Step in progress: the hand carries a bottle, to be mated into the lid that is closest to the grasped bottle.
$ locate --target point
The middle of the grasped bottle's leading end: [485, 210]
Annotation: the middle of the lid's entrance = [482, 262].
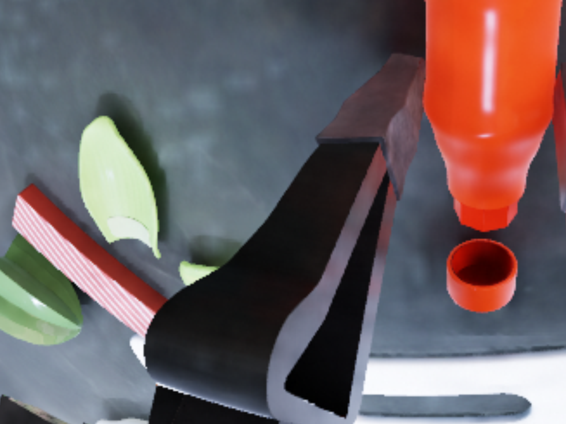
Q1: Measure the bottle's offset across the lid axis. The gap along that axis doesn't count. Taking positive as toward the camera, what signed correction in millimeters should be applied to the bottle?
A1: -4.9 mm

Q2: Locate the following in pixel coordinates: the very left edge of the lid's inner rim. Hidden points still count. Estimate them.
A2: [451, 261]

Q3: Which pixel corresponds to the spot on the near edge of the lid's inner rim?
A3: [481, 285]

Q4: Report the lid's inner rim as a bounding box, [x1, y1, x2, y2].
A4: [452, 241, 511, 285]

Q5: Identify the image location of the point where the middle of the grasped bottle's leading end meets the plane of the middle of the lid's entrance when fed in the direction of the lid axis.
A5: [482, 275]
